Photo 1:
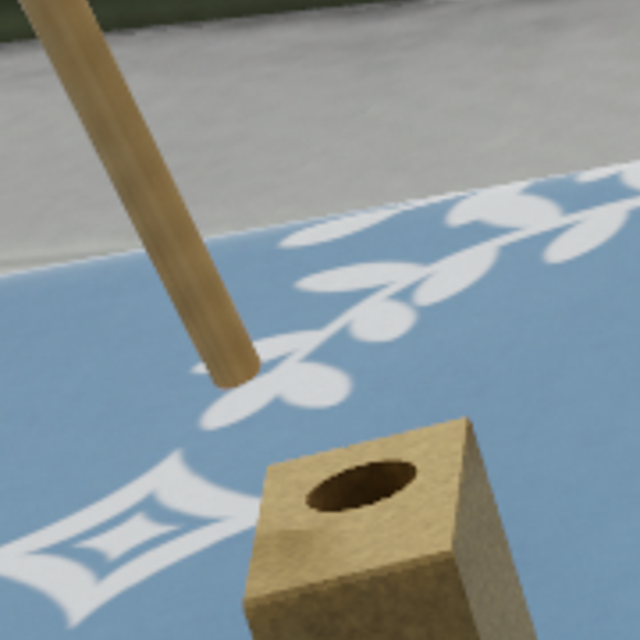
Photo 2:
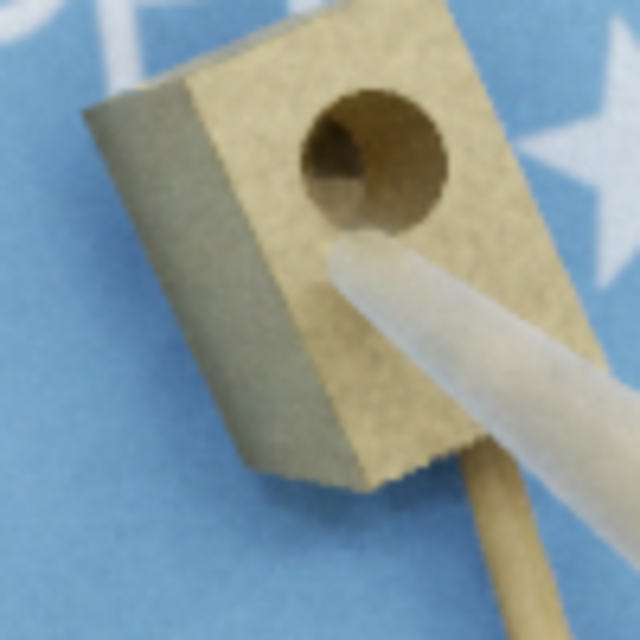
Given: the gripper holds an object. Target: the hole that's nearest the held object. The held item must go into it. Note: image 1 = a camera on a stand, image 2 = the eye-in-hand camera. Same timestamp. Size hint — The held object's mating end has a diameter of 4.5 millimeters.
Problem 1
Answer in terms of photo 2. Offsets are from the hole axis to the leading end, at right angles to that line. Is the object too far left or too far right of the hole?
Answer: left

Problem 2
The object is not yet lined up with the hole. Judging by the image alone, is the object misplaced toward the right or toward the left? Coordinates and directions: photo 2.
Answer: Toward the left

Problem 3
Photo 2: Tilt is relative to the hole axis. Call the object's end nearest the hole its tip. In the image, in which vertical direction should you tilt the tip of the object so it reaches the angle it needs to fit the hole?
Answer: Down

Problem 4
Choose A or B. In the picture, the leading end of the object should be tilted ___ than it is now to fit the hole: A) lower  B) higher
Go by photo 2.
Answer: A

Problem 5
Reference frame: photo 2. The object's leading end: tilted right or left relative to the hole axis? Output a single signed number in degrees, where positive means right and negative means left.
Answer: 6

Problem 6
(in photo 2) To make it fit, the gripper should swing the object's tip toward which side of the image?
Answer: Left

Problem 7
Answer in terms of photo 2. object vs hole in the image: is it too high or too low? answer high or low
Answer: low

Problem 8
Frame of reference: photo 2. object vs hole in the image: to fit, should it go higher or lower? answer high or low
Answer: high
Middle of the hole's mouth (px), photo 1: (361, 485)
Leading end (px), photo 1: (240, 378)
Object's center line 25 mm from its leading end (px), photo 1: (106, 108)
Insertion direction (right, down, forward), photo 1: [0.28, 0.90, 0.34]
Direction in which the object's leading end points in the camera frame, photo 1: [0.41, 0.83, 0.37]
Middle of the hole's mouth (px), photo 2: (374, 164)
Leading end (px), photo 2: (363, 263)
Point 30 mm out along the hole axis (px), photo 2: (503, 143)
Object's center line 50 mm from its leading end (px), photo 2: (508, 375)
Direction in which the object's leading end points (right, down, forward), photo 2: [-0.24, -0.11, 0.97]
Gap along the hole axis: 12.8 mm
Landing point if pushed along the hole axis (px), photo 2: (315, 266)
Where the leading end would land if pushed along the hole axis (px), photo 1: (286, 523)
